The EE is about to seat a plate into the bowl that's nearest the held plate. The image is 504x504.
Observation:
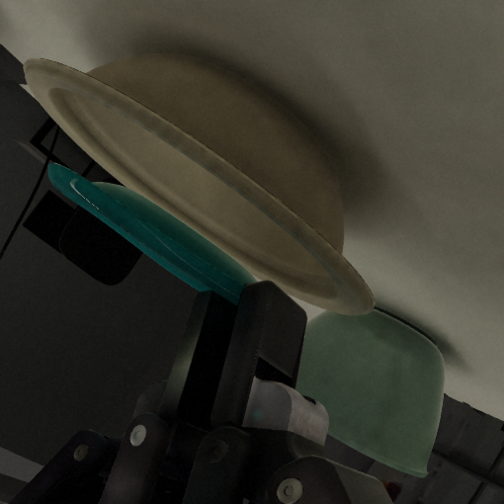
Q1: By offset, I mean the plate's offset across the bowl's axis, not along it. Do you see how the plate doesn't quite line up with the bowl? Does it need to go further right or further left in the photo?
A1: It needs to go further left.
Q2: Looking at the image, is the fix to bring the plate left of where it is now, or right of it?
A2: The fix is to bring it left.
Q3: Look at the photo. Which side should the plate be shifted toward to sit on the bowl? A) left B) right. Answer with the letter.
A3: A
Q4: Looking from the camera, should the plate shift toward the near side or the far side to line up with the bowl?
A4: Far side
